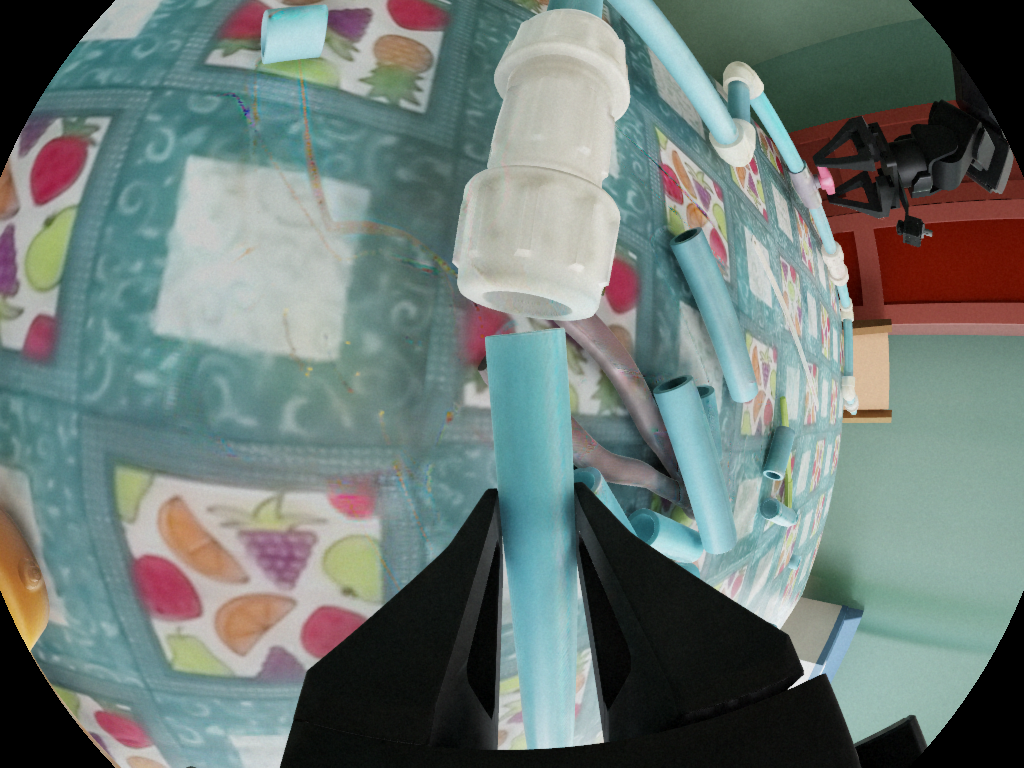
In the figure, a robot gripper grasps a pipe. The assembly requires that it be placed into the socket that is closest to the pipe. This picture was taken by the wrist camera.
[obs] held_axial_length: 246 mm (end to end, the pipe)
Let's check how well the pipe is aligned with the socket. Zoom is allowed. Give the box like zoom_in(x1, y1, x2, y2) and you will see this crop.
zoom_in(300, 180, 660, 540)
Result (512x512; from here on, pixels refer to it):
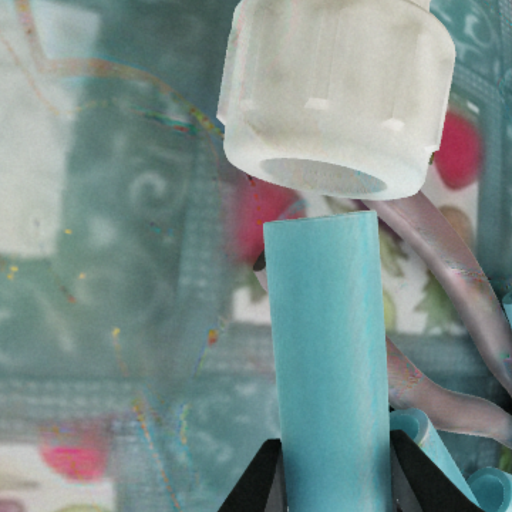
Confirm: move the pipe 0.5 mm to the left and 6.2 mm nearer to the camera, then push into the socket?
No. Swing the pipe's tail end 14 degrees to the left and 7 degrees nearer to the camera, pivoting on its leading end. Then make that move, and guide it straight in.
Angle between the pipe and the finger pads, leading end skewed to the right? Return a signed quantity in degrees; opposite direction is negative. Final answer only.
0
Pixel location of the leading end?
(319, 213)
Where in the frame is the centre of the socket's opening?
(322, 177)
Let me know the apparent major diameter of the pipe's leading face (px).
114
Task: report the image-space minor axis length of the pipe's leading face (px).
4
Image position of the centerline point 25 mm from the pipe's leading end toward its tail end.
(329, 347)
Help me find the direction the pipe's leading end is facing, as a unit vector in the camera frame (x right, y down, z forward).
[-0.08, -0.99, -0.11]
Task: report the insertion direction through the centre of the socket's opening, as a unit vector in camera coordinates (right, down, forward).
[0.17, -0.99, 0.01]
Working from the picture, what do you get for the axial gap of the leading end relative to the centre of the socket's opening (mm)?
5.3
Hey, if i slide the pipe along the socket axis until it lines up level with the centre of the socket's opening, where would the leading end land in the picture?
(324, 185)
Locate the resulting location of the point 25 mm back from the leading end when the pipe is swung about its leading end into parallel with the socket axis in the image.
(295, 348)
